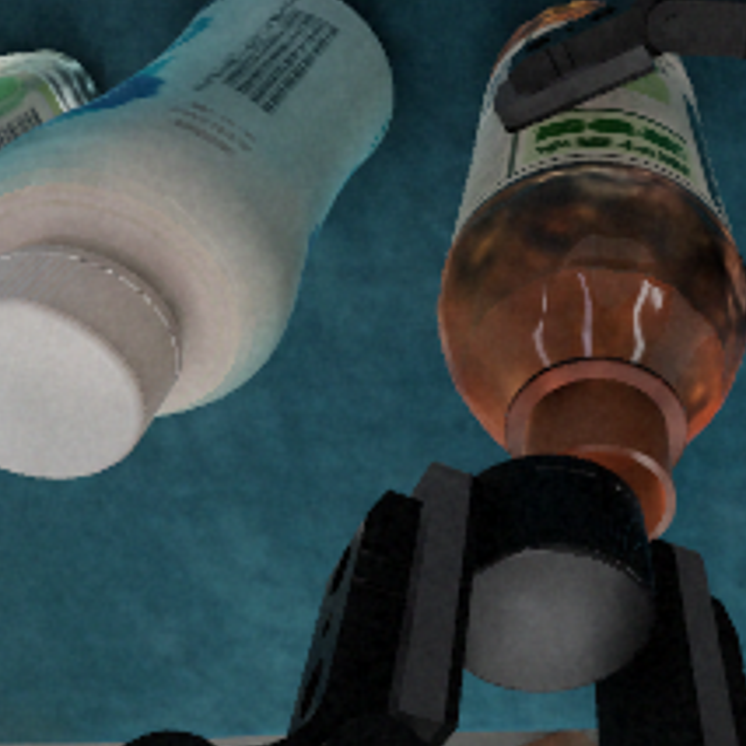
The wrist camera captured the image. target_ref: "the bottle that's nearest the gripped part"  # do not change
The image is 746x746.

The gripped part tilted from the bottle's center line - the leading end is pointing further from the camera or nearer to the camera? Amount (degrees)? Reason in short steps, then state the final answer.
Leading end at (544, 529)
10 mm back along its center line: (546, 583)
If it were straight, that would be at (542, 583)
The difference has a component of 0.5 px nearer to the camera
At about 4.9 px/mm, that's 0.5 / 4.9 = 0.1 mm
Its back end leans asin(0.1 / 10) = 1° that way, so its leading end points further from the camera
Final answer: 1 degree further

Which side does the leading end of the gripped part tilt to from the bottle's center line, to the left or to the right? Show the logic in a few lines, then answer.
Leading end at (544, 529)
10 mm back along its center line: (546, 583)
If it were straight, that would be at (542, 583)
The difference has a component of 4.5 px to the right
At about 7.14 px/mm, that's 4.5 / 7.14 = 0.6 mm
Its back end leans asin(0.6 / 10) = 3° that way, so its leading end points to the left
Final answer: left

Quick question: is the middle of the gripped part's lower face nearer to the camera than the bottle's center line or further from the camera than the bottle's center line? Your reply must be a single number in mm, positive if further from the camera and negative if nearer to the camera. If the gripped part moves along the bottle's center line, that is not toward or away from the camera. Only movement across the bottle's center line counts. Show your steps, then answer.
Leading end at (544, 529), bottle at (597, 504)
Gap along the axis ≈ 8.5 mm
Pushed straight on, it lands at (546, 488)
Its miss has a component of 15.2 px nearer to the camera
Scale that way ≈ 4.63 px/mm
Offset = 15.2 / 4.63 = 3.3 mm
Final answer: -3.3

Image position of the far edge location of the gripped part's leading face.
(545, 597)

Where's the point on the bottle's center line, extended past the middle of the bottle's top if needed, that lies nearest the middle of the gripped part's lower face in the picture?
(598, 545)

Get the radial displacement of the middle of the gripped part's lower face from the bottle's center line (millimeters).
8.7
